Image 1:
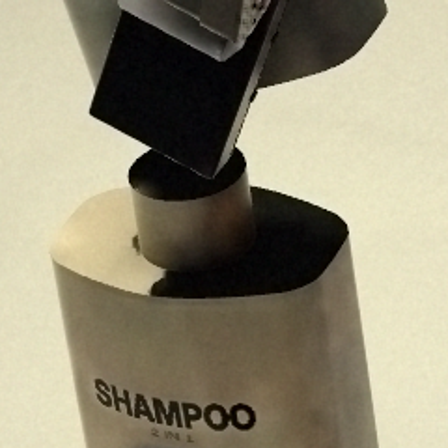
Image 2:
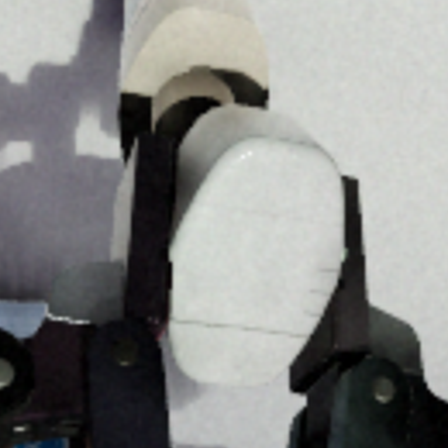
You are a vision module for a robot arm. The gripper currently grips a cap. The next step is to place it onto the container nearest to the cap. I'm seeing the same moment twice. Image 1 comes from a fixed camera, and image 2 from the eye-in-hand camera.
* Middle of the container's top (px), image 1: (186,168)
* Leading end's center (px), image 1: (239,47)
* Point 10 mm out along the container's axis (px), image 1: (177,112)
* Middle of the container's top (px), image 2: (197,136)
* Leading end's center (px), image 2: (232,222)
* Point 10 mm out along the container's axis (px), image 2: (201,160)
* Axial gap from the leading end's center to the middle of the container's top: 17.7 mm
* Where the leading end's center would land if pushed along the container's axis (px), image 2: (223,176)
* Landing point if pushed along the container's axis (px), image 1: (254,148)

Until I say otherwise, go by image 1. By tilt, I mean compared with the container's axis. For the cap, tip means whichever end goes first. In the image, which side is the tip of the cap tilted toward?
Right

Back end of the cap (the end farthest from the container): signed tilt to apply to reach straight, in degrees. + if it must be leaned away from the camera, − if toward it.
-6°

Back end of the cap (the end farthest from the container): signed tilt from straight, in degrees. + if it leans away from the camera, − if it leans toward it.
6°
